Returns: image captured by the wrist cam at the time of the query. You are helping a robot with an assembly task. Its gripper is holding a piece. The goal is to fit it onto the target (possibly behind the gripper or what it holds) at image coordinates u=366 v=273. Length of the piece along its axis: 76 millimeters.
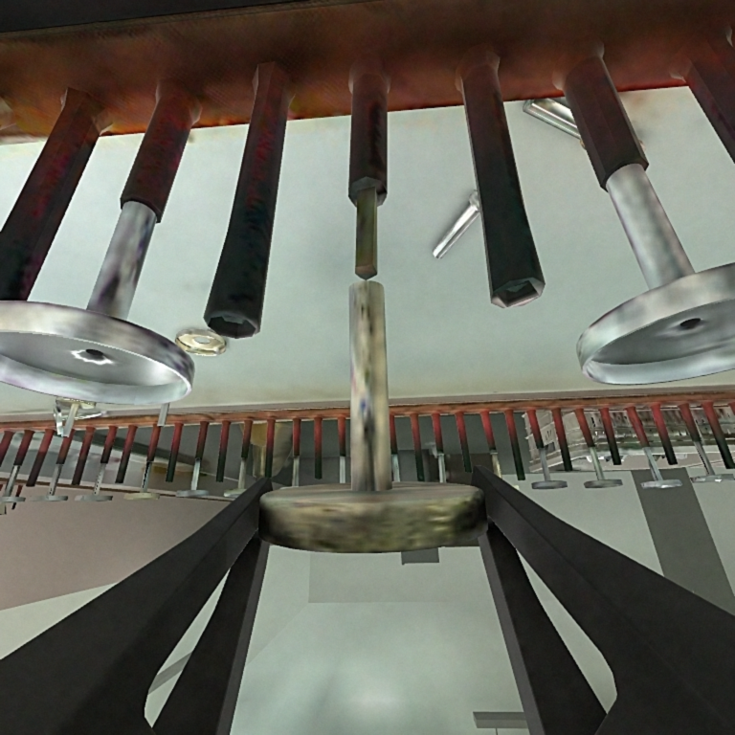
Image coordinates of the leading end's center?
(366, 289)
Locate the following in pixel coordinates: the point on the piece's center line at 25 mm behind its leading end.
(368, 357)
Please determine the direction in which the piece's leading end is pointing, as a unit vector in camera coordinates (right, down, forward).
[-0.03, -0.97, 0.25]
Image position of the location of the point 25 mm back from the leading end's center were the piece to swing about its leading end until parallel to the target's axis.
(367, 353)
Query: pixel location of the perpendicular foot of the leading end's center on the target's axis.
(366, 290)
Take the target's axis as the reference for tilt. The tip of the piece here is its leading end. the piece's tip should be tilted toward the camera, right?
no
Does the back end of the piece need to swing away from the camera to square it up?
No
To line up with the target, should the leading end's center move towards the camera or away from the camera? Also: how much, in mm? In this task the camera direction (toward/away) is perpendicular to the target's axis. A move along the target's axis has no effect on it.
0.5 mm away
